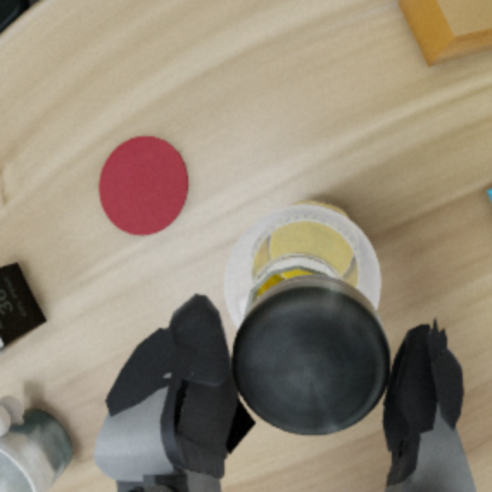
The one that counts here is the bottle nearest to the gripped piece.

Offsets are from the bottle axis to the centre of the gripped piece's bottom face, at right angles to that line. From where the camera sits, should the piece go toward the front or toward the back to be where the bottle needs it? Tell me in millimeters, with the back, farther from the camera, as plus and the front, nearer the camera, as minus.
-1 mm
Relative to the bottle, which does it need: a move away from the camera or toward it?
toward
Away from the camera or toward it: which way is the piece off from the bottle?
away
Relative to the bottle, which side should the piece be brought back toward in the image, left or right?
Left
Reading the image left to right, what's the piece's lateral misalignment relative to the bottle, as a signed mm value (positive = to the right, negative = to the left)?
+6 mm
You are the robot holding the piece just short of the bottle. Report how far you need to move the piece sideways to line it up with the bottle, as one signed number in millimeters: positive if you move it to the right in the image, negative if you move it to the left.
-6 mm
